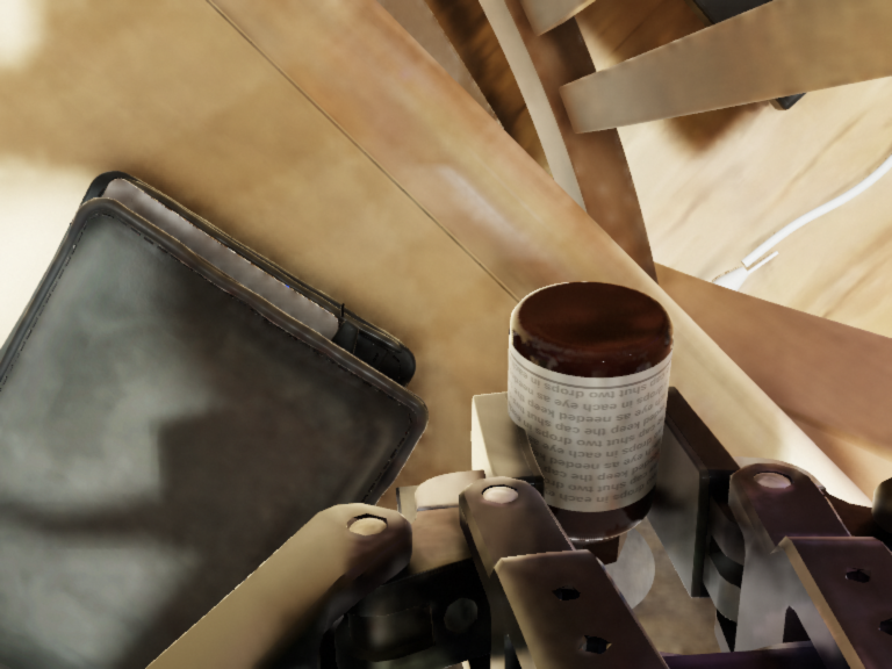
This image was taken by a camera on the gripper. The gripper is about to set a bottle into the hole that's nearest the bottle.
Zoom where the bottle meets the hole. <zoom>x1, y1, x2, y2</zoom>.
<zoom>370, 209, 830, 669</zoom>
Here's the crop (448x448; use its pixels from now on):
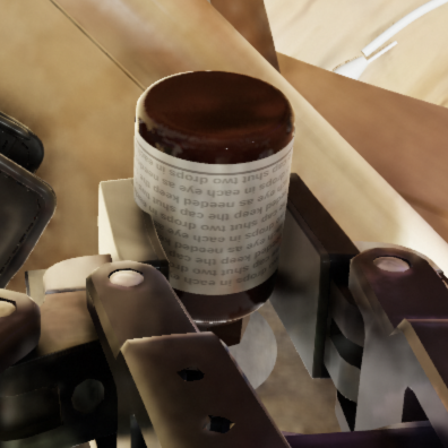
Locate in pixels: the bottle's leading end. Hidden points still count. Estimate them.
(201, 319)
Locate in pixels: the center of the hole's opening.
(199, 341)
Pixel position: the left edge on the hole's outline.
(123, 333)
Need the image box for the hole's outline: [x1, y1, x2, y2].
[123, 288, 277, 402]
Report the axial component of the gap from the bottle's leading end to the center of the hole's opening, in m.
0.0025 m
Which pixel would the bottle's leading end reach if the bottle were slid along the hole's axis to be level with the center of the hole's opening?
(200, 328)
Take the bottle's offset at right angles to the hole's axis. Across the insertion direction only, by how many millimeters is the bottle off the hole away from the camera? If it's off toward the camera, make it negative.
+3.3 mm
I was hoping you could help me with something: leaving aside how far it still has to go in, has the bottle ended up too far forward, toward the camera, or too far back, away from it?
back
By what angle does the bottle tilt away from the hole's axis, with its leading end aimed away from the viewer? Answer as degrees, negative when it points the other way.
-3
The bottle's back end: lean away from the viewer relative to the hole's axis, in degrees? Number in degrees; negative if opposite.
3
